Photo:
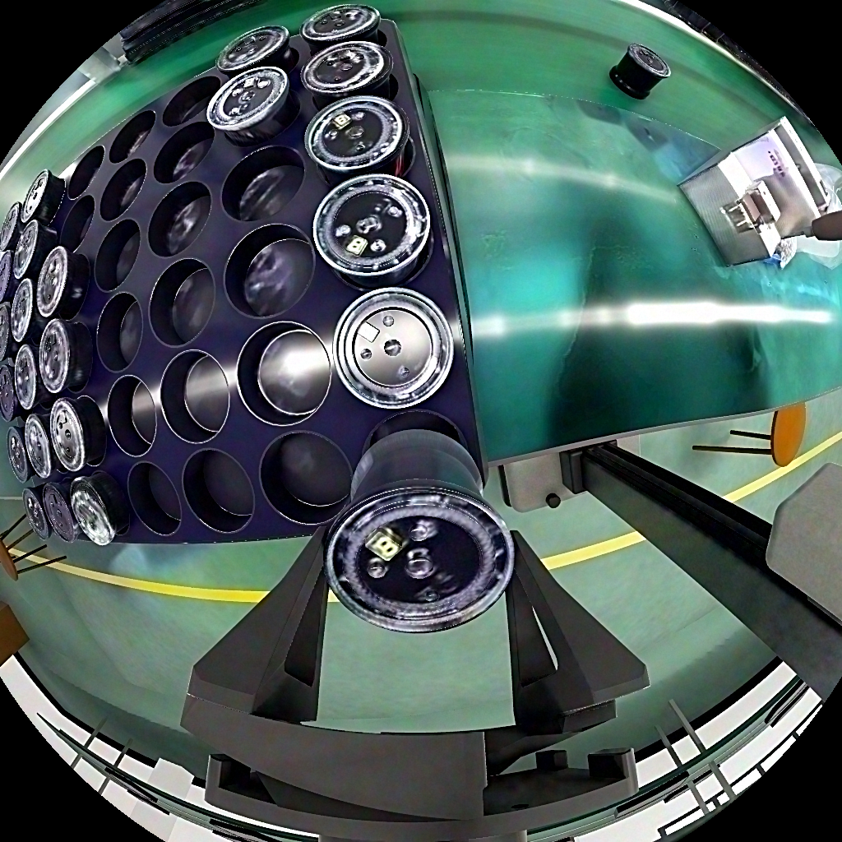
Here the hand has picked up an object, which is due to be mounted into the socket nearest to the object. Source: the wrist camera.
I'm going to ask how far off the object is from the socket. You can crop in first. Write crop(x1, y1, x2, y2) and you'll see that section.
crop(300, 360, 570, 630)
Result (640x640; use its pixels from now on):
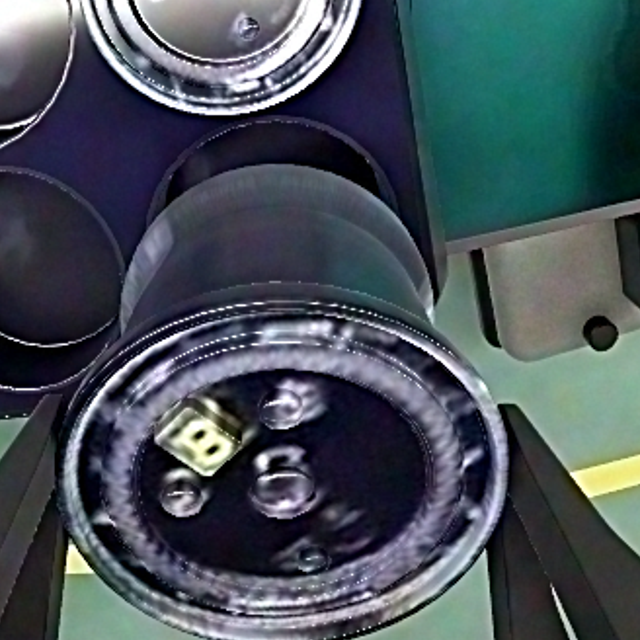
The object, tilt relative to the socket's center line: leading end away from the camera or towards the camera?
Towards
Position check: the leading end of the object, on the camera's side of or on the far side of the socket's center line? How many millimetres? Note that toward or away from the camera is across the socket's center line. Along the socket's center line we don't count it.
Camera's side, 0.4 mm
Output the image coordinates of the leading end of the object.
(276, 307)
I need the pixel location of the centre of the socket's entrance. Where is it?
(273, 240)
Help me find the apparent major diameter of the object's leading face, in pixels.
298 px
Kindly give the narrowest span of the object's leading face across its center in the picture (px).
267 px
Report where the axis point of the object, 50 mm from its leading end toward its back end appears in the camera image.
(280, 426)
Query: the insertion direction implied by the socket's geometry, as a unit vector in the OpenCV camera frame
[-0.02, -0.18, 0.98]
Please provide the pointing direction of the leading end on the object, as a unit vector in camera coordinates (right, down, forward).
[-0.03, -0.24, 0.97]
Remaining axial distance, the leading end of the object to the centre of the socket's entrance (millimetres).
54.6 mm
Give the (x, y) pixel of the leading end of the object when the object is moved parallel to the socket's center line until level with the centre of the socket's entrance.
(274, 239)
